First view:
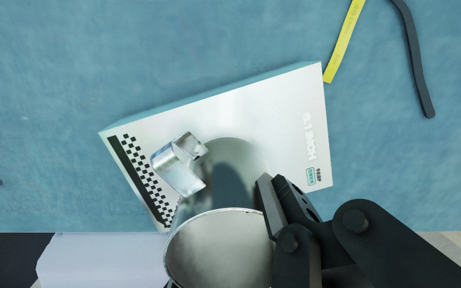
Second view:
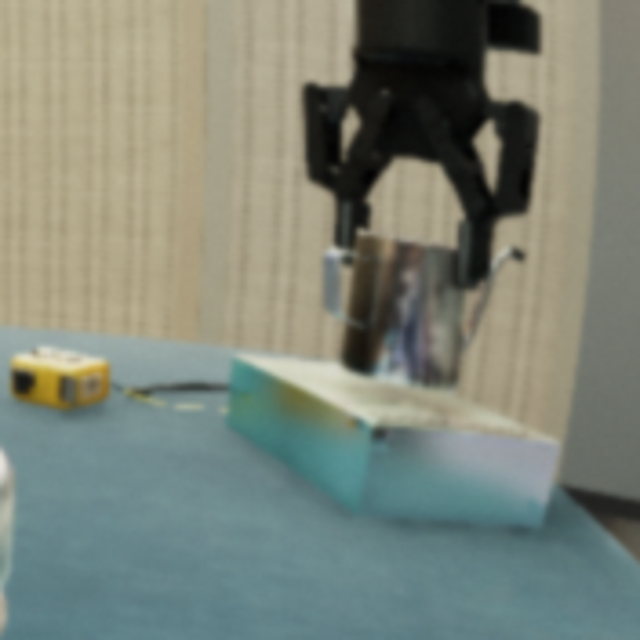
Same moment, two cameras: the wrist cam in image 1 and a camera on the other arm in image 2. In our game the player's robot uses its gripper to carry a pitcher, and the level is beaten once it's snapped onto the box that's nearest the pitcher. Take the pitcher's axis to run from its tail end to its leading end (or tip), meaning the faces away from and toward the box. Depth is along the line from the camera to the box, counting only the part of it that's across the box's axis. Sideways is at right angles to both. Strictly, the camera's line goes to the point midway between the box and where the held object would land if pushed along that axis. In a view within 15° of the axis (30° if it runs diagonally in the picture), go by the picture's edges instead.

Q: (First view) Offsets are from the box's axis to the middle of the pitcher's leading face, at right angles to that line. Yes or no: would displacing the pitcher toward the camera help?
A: Yes
